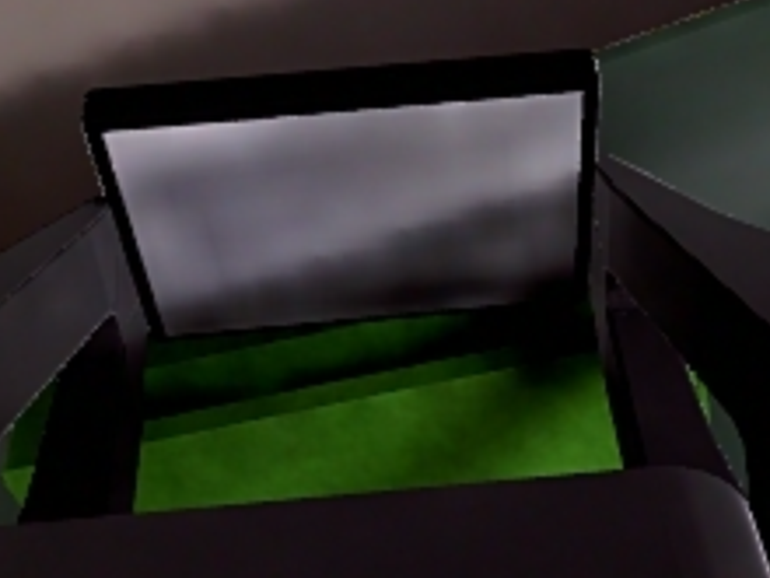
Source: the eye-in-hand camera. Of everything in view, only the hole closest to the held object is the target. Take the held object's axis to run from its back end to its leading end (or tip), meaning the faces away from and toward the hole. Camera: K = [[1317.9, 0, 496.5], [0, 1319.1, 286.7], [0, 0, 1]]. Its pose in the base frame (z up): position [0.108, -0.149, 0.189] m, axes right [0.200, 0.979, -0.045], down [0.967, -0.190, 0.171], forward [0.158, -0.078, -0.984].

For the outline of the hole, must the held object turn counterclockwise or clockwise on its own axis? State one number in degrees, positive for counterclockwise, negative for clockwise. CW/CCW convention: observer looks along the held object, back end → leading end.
-0.4
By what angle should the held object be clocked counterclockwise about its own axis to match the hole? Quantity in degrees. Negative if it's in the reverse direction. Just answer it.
-0.4
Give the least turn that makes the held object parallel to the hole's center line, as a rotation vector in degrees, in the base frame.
[5, -5, 8]
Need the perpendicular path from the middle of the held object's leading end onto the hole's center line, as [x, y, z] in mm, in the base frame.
[0.9, -9.3, 1.4]
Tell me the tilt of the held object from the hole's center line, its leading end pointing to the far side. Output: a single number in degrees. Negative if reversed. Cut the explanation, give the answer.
7.5
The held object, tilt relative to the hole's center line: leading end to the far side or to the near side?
Far side
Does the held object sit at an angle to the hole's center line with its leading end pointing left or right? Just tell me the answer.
Left
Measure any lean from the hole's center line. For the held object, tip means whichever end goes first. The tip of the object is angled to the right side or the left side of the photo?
It is angled to the left side.
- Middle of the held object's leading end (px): [371, 307]
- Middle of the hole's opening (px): [307, 360]
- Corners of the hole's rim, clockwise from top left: [95, 379], [524, 290], [532, 341], [86, 433]
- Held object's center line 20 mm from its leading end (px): [355, 182]
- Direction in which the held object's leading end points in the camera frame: [0.02, 0.67, 0.74]
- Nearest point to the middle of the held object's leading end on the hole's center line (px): [294, 332]
